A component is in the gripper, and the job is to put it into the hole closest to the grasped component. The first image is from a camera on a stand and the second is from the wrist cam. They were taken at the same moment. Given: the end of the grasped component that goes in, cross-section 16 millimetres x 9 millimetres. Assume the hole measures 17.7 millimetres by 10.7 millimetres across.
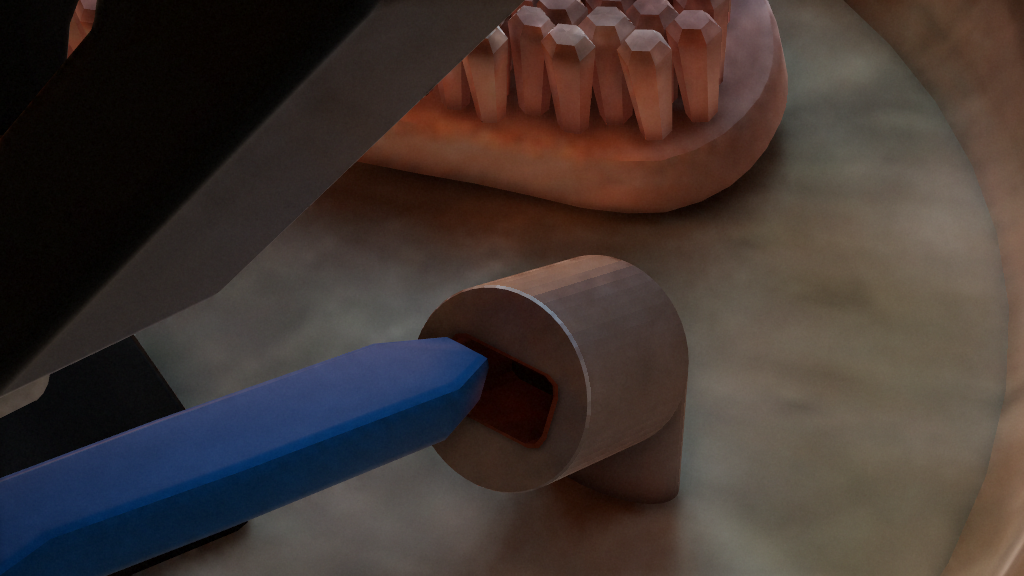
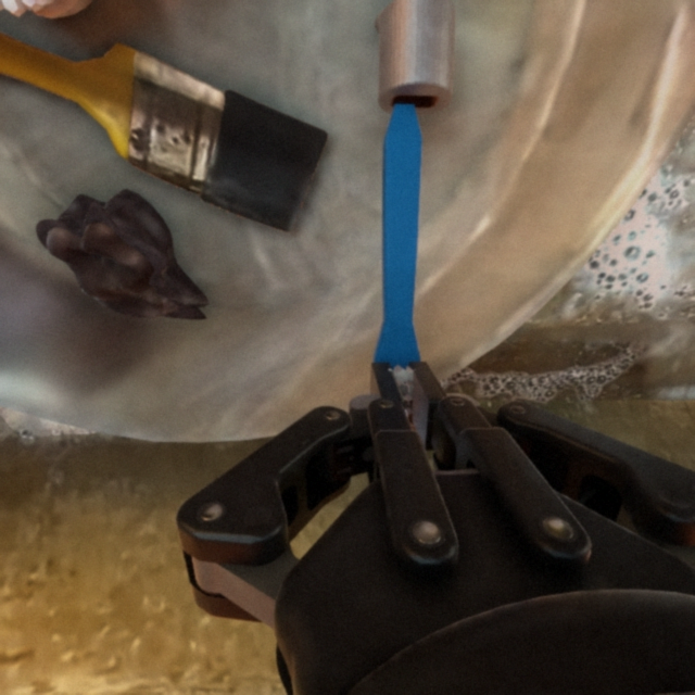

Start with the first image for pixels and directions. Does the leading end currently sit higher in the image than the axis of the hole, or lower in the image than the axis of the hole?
higher

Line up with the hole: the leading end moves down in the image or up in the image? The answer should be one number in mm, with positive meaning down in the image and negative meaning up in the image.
4.2

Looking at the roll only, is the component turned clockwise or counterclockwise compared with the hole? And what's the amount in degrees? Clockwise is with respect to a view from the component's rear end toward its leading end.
clockwise, 1°

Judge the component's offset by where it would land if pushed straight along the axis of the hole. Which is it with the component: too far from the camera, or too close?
Too far from the camera, 2.8 mm.

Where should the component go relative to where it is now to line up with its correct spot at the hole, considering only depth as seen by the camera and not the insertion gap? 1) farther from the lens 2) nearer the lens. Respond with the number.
2

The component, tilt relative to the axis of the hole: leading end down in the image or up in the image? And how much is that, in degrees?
up, 1°

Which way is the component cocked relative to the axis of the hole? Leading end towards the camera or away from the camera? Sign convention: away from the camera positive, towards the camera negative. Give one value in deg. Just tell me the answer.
0

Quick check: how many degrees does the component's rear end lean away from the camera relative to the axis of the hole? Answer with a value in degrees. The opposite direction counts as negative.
0
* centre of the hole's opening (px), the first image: [496, 390]
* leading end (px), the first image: [461, 371]
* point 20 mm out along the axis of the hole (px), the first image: [416, 420]
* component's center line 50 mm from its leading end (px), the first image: [235, 457]
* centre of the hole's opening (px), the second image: [414, 101]
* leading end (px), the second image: [403, 106]
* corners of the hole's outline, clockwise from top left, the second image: [395, 95], [439, 96], [432, 107], [391, 107]
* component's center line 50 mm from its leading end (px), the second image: [400, 233]
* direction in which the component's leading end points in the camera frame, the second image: [0.00, -0.98, -0.19]
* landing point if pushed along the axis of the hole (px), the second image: [403, 100]
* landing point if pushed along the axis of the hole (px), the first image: [471, 367]

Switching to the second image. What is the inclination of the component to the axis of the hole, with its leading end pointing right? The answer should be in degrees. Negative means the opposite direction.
0

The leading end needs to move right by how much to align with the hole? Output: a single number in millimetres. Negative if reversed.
4.5

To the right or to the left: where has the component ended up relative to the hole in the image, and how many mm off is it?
To the left, 4.5 mm
